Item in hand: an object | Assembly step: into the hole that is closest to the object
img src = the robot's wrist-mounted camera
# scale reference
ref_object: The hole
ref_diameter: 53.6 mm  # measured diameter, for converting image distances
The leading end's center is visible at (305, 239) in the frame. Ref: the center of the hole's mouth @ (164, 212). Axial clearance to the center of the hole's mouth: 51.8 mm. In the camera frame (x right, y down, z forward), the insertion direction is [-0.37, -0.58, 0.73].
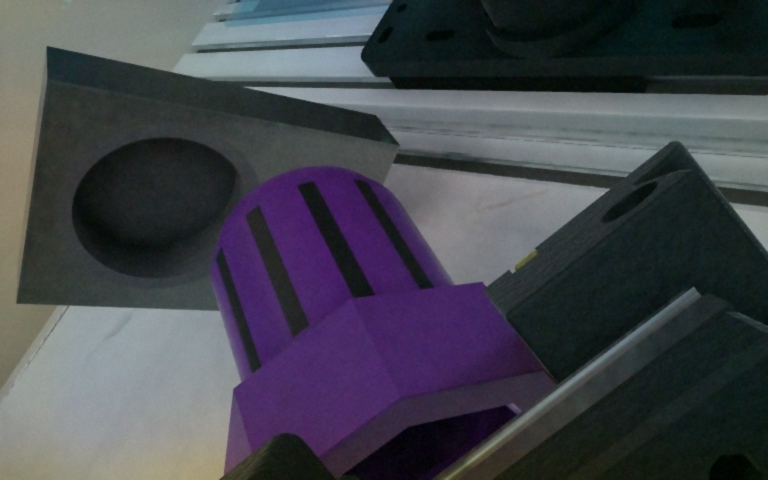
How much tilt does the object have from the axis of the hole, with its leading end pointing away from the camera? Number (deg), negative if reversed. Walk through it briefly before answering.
If it were straight, the object would be seen about 40° from end-on
It's seen about 44° from end-on
Its rear end leans 44 - 40 = 4° farther from the camera, so its leading end points closer to the camera
=> -4

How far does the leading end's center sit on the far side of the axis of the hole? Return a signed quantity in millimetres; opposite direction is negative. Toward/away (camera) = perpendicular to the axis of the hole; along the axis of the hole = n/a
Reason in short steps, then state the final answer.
Leading end at (305, 239), hole at (164, 212)
Gap along the axis ≈ 51.8 mm
Pushed straight in, it lands at (259, 144)
Its miss has a component of 35.9 px closer to the camera
Scale that way ≈ 2.68 px/mm
Offset = 35.9 / 2.68 = 13.4 mm
=> -13.4
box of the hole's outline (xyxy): [72, 138, 247, 278]
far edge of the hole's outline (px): (189, 272)
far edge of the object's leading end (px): (320, 297)
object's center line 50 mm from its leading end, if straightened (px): (373, 378)
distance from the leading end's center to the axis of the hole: 37.4 mm
